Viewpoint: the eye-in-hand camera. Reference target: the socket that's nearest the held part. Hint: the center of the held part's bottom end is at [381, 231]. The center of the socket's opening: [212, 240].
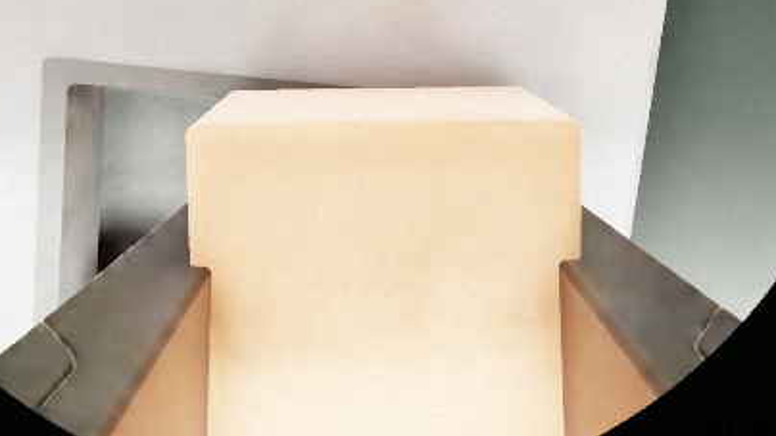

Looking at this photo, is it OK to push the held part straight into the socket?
No. Tilt the held part's rear end 6° away from the camera, pivoting on its leading end. Turn it 6° clockwise, as seen from its rear end. Move the held part 19.7 mm left and 5.5 mm away from the camera. Then slide it straight in.
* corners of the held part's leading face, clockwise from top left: [228, 90], [525, 85], [525, 366], [237, 376]
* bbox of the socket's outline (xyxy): [55, 82, 374, 386]
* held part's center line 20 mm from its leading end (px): [385, 273]
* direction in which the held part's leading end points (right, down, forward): [-0.09, -0.12, 0.99]
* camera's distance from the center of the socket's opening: 14.0 cm
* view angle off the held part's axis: 12°
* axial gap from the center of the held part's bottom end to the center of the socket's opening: 2.4 mm
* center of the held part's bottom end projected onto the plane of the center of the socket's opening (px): [380, 225]
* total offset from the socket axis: 20.4 mm
